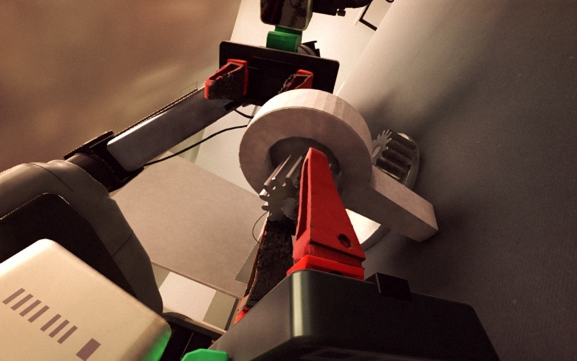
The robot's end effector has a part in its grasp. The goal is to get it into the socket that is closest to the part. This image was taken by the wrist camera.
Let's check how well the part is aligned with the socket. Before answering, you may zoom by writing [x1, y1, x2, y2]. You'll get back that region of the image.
[210, 80, 380, 250]
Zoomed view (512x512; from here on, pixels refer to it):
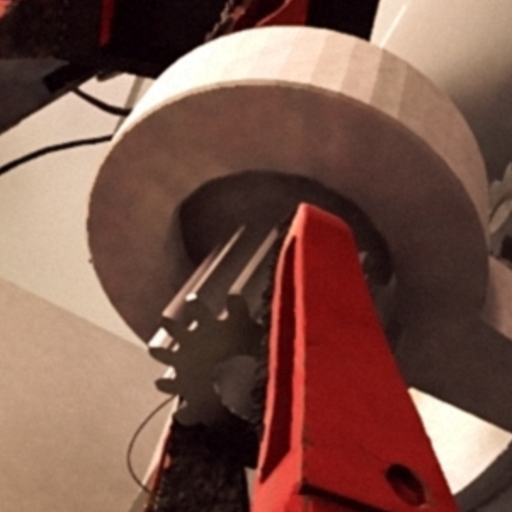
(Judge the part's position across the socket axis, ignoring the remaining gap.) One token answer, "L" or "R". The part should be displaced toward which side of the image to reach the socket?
L
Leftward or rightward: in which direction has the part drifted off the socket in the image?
Rightward
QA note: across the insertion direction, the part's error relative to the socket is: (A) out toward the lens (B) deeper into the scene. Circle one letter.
B
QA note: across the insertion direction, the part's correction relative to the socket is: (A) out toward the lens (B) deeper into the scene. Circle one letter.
A
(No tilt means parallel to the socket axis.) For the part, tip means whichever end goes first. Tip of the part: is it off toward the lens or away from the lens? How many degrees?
Away from the lens, 2.4°
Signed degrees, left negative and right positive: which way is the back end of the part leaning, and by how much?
-9.0°
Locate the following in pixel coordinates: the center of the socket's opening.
[275, 273]
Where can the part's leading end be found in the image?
[299, 310]
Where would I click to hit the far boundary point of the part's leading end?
[276, 380]
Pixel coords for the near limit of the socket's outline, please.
[303, 175]
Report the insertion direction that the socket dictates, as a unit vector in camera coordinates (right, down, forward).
[0.24, -0.64, 0.73]
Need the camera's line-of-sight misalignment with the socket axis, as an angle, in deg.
40.1°
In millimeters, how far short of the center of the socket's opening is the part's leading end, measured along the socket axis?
3.8 mm
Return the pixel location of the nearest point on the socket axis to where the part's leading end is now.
[271, 284]
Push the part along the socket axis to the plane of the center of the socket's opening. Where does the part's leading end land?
[303, 298]
